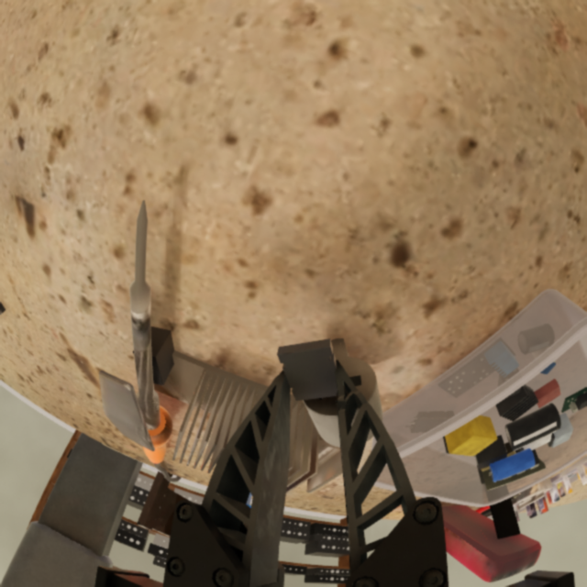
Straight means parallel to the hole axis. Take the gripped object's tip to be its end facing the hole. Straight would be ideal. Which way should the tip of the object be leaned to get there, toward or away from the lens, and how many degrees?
Away from the lens, 5°

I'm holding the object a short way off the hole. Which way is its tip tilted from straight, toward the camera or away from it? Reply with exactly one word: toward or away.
toward

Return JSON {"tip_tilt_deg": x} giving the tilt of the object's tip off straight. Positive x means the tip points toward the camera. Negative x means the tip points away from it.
{"tip_tilt_deg": 5}

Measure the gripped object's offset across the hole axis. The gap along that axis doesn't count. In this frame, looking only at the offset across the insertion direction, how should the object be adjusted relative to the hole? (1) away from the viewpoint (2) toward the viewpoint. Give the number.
1

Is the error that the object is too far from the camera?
No

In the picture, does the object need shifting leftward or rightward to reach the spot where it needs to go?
It needs shifting rightward.

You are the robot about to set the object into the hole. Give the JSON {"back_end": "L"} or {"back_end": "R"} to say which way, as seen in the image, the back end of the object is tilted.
{"back_end": "R"}
